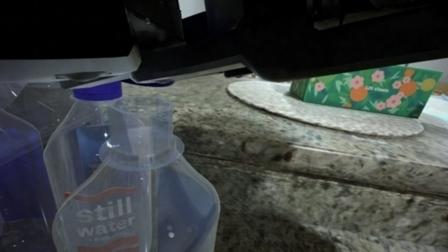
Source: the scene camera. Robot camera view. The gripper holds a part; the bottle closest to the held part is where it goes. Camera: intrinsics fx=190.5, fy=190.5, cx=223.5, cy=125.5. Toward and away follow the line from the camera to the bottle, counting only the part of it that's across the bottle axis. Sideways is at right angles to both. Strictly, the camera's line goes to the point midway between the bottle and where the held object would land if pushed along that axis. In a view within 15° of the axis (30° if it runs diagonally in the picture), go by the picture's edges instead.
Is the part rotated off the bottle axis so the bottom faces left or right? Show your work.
Bottom at (136, 72)
10 mm back along its center line: (139, 45)
If it were straight, that would be at (134, 44)
The difference has a component of 4.4 px right
At about 3.07 px/mm, that's 4.4 / 3.07 = 1.4 mm
Its upper end leans asin(1.4 / 10) = 8° that way, so its bottom points left
Answer: left

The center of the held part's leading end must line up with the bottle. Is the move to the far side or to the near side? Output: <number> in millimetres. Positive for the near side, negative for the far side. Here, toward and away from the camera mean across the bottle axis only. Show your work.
Bottom at (136, 72), bottle at (143, 103)
Gap along the axis ≈ 10.8 mm
Pushed straight on, it lands at (137, 100)
Its miss has a component of 3.6 px to the far side
Scale that way ≈ 0.74 px/mm
Offset = 3.6 / 0.74 = 4.9 mm
Answer: 4.9

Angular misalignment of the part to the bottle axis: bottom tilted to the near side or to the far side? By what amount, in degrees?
far side, 6°
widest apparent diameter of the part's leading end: 87 px
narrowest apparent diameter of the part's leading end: 21 px
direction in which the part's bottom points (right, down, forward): [-0.30, 0.87, 0.40]
